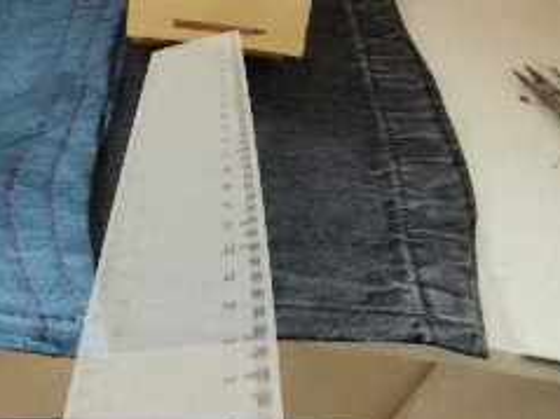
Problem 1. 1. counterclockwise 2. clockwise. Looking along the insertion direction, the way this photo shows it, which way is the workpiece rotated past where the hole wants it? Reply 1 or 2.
1

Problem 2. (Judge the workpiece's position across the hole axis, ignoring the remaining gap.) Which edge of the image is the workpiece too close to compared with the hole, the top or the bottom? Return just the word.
bottom

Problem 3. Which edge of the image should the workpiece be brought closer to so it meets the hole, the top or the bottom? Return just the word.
top

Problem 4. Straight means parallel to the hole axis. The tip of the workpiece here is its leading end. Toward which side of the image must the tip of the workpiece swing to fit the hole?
Left

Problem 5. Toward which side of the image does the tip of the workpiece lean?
Right

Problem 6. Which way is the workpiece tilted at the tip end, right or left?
Right

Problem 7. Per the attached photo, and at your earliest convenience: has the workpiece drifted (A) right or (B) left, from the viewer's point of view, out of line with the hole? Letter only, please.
B

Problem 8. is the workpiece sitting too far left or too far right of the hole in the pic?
too far left

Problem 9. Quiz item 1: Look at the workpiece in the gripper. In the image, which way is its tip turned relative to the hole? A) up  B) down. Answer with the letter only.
A
